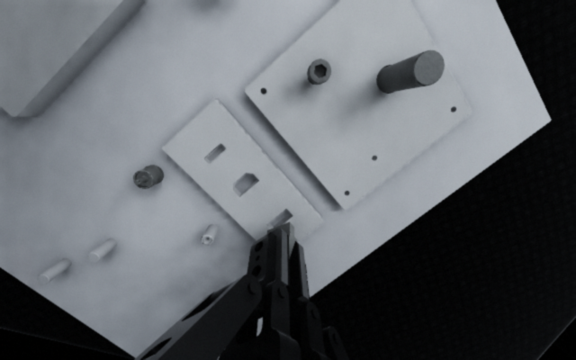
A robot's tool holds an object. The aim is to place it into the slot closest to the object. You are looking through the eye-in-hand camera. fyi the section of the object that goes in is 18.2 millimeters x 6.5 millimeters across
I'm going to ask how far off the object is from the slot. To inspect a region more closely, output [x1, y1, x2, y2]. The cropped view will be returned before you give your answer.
[240, 180, 340, 280]
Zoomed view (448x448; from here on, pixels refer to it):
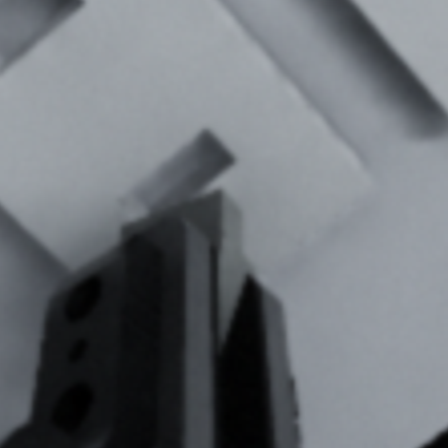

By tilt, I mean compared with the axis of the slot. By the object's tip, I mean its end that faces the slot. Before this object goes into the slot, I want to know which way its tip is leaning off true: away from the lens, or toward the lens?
Toward the lens

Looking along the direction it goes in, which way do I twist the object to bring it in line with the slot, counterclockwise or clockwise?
Twist it 10° counterclockwise.

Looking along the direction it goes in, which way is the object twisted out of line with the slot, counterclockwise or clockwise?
It's twisted 10° clockwise out of line.

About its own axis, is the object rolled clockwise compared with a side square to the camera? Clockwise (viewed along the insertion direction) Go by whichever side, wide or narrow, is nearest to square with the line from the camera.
No

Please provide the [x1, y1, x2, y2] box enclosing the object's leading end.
[120, 187, 243, 250]

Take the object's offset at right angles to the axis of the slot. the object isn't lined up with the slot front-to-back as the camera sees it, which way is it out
back, away from the camera

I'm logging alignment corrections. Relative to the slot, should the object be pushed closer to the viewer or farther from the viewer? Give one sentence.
It should be pushed closer to the viewer.

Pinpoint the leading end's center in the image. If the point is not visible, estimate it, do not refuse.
[181, 219]

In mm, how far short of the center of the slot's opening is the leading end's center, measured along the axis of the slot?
10 mm

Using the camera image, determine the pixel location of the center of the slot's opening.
[176, 181]

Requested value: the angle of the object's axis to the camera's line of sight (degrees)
48

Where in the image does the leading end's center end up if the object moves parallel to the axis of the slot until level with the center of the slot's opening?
[179, 190]

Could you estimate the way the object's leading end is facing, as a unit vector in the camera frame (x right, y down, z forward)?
[0.02, -0.59, 0.81]
